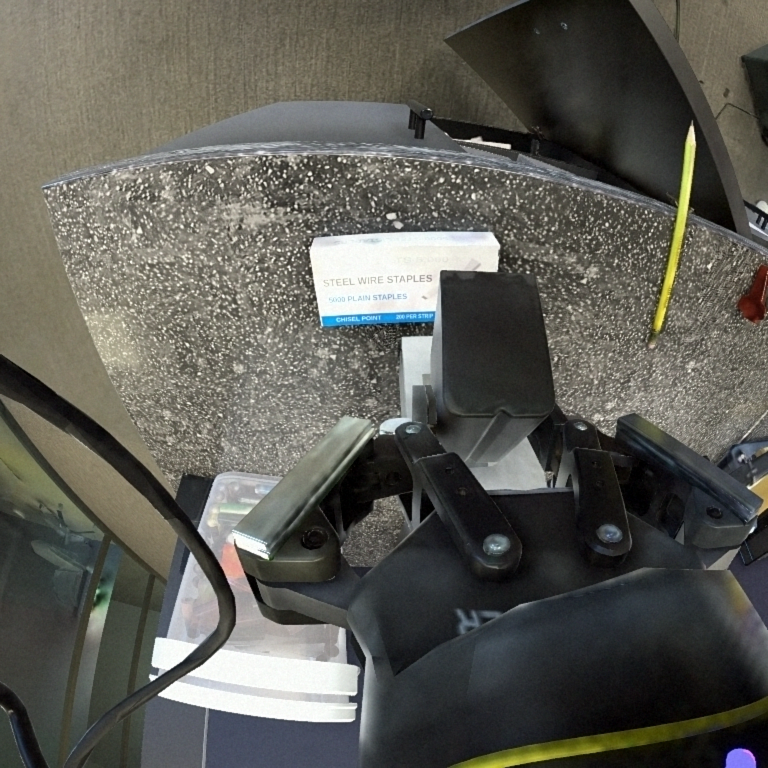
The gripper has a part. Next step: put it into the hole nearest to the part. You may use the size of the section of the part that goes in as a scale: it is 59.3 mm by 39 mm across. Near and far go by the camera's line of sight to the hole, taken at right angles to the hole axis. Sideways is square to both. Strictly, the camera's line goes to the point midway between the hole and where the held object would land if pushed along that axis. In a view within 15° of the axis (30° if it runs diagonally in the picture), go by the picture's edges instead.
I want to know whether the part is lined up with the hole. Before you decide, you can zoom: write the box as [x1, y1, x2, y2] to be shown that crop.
[280, 230, 620, 570]
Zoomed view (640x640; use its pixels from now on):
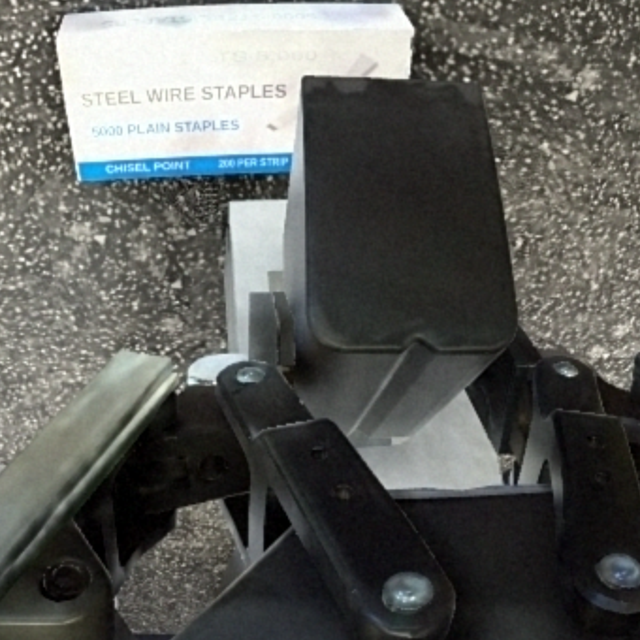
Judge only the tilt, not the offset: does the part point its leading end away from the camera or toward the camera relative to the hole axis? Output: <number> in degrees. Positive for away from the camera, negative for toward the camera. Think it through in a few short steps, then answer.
If it were straight, the part would be seen about 29° from end-on
It's seen about 22° from end-on
Its back end leans 29 - 22 = 7° toward the camera, so its leading end points away from the camera
=> 7
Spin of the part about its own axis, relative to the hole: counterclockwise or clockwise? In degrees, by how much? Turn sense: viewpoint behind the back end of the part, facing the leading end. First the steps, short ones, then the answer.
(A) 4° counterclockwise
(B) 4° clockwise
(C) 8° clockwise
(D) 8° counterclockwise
Across its leading end, its midline runs from (283, 331) to (422, 334)
Matched to the hole, that would run from (283, 336) to (422, 330)
So it's rolled about 4° clockwise
=> B
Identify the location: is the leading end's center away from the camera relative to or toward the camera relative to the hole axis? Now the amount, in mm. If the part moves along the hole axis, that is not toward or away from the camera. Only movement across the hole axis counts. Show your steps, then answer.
Leading end at (353, 333), hole at (339, 353)
Gap along the axis ≈ 19.5 mm
Pushed straight in, it lands at (344, 364)
Its miss has a component of 9.2 px toward the camera
Scale that way ≈ 3.01 px/mm
Offset = 9.2 / 3.01 = 3.1 mm
=> toward, 3.1 mm
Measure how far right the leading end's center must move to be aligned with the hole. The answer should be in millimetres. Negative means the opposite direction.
-2.2
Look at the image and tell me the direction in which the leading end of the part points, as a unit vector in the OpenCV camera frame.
[0.05, 0.39, 0.92]
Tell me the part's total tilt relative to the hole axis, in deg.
8°
